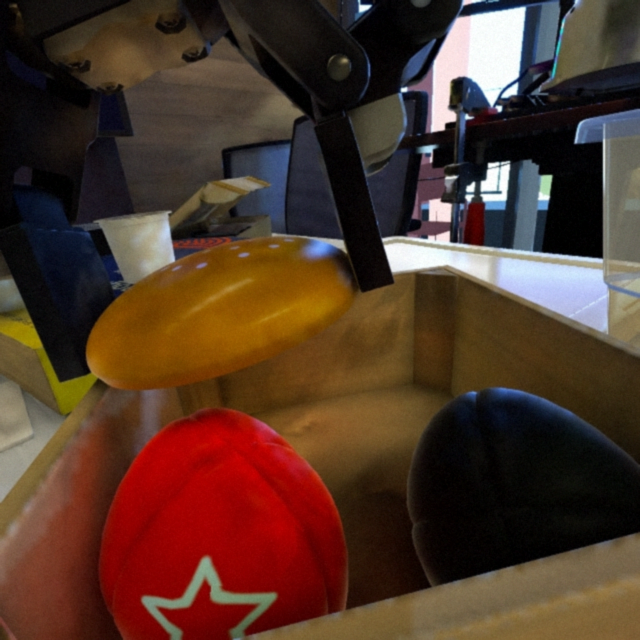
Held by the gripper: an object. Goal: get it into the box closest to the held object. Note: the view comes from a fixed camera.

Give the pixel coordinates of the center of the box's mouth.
(346, 348)

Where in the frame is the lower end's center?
(237, 319)

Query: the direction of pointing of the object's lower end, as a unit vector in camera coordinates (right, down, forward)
[0.25, 0.90, 0.35]

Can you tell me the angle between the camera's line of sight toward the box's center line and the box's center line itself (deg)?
63°

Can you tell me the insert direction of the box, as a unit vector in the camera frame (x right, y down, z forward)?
[0.08, 0.92, 0.37]

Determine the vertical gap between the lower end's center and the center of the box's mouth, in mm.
9.0 mm

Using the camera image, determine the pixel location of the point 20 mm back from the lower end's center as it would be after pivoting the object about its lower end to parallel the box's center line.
(224, 247)

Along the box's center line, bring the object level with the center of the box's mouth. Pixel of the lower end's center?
(242, 348)

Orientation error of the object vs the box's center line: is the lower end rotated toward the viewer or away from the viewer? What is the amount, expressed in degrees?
Toward, 2°

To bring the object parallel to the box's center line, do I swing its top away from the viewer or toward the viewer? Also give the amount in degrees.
Toward, 2°

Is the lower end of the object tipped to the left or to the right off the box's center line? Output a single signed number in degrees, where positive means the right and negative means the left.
10

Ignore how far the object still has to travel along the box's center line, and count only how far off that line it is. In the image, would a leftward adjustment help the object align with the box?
No

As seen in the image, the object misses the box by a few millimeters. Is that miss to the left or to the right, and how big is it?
To the left, 28.9 mm

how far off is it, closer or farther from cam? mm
farther, 8.4 mm

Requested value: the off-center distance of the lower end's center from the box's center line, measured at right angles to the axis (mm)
30.1 mm
